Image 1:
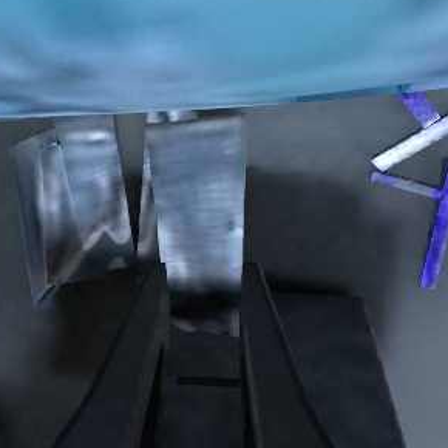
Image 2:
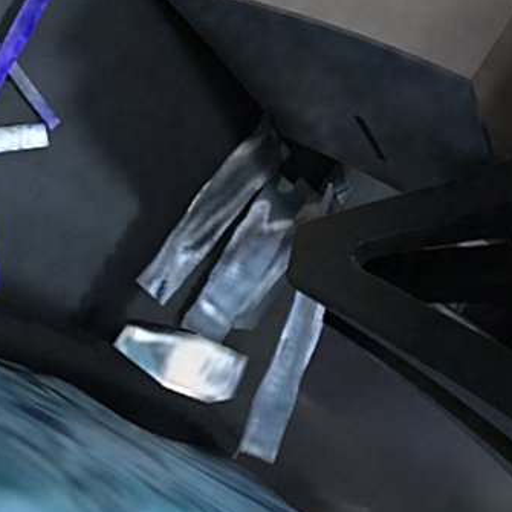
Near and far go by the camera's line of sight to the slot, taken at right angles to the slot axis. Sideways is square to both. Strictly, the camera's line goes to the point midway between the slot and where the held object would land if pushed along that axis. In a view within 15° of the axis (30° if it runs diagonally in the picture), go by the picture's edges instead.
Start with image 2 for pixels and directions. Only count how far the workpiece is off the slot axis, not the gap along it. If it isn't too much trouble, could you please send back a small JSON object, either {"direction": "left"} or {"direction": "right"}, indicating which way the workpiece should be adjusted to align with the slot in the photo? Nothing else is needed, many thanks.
{"direction": "left"}
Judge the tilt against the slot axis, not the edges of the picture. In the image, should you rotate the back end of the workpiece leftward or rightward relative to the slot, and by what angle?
Leftward, 14°
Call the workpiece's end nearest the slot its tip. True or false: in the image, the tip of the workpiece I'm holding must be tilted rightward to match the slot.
True
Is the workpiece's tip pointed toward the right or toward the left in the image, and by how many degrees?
Toward the left, 14°
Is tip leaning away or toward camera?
away
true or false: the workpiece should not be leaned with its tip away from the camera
true
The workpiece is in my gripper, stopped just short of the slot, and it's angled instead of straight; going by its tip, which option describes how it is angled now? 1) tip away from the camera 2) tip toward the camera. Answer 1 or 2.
1
